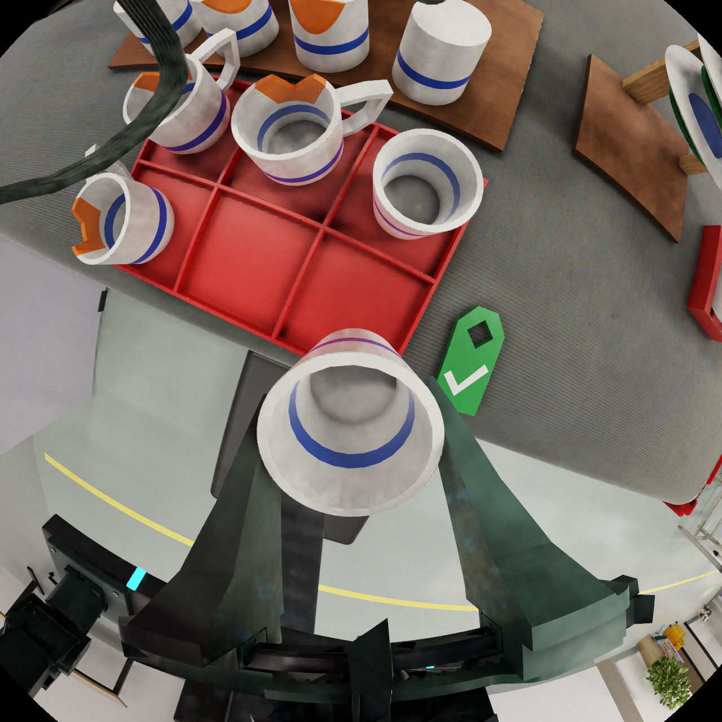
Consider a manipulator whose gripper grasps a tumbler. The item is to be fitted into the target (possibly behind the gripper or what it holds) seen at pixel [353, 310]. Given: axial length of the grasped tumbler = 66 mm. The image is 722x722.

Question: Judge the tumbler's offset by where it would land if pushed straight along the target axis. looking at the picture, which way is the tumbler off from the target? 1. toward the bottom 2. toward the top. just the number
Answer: 1

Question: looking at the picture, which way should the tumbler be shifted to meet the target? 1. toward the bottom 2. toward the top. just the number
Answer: 2
